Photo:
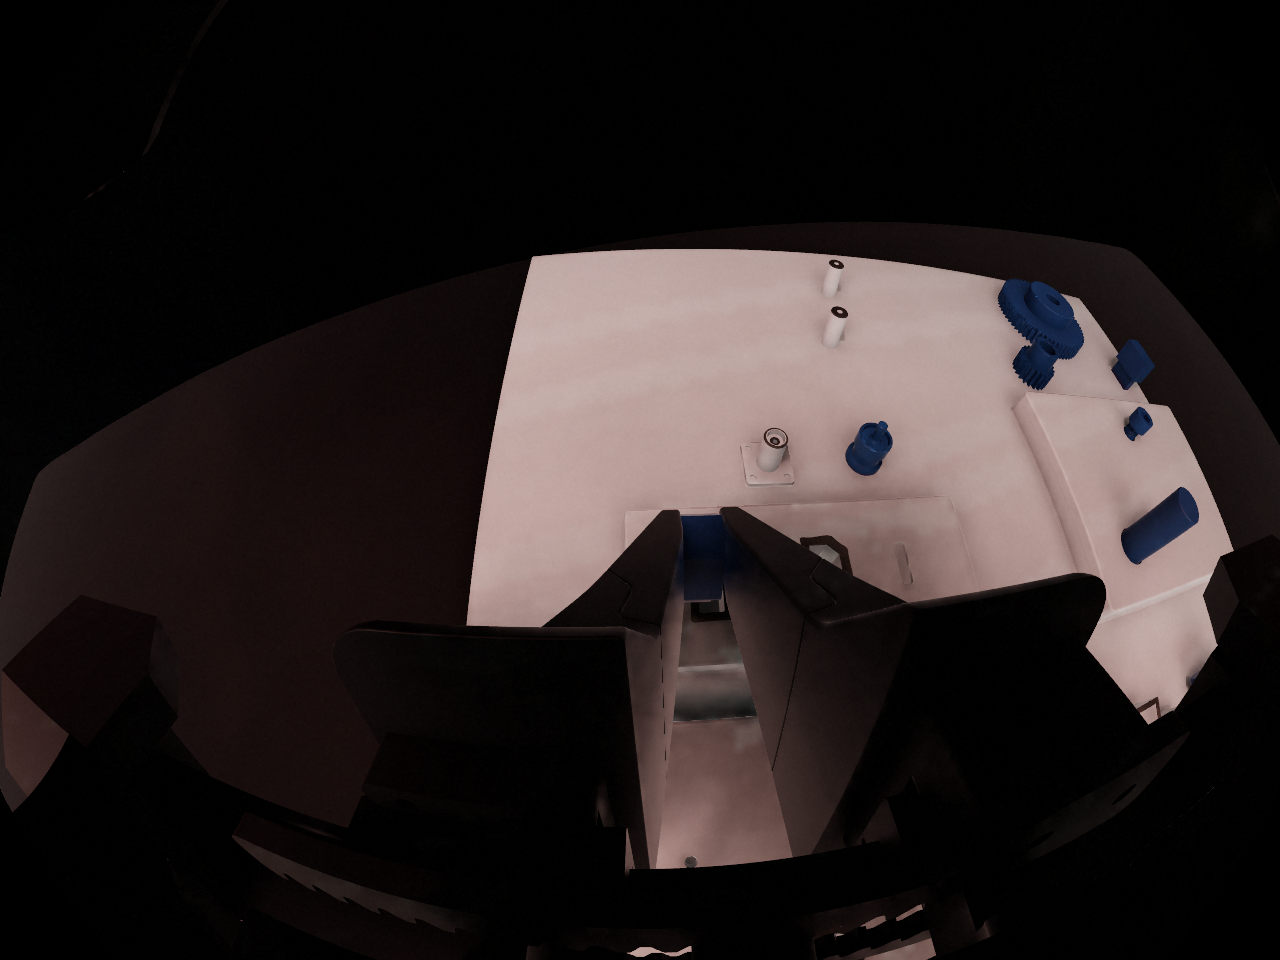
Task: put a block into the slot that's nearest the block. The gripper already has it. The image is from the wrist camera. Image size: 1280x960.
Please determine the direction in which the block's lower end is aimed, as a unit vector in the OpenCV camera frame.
[0.05, 0.42, 0.91]
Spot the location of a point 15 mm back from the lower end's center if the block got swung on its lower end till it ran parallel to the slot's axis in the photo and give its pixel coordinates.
(701, 544)
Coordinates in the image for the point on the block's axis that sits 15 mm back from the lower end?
(699, 551)
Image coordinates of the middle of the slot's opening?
(709, 580)
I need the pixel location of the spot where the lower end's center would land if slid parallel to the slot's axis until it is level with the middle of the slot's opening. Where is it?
(691, 588)
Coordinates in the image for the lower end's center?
(696, 567)
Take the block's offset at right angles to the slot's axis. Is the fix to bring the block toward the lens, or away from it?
Away from the lens, 3.7 mm.
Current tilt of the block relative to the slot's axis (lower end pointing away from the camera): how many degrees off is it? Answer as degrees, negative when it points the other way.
7
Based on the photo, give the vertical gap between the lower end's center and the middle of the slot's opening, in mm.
16.9
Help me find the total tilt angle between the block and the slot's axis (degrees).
7
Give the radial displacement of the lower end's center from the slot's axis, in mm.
5.9
